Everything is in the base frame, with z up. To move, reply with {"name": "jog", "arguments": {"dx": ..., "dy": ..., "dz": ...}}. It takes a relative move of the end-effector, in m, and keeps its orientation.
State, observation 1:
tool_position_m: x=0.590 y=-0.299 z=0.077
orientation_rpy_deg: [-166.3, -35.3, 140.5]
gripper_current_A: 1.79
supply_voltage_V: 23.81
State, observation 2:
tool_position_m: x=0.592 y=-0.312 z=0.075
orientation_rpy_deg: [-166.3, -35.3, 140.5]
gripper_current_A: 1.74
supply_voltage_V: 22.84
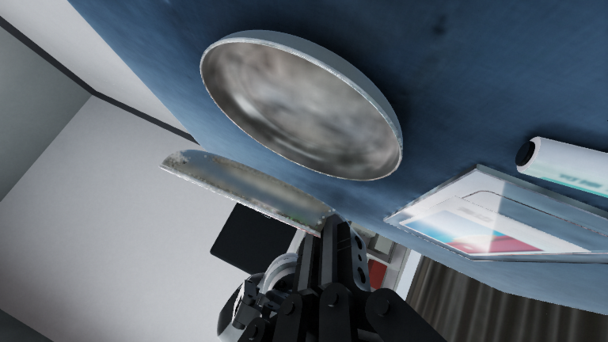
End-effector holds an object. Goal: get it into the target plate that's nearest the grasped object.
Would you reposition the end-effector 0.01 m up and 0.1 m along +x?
{"name": "jog", "arguments": {"dx": 0.100, "dy": 0.000, "dz": 0.010}}
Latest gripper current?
1.74 A
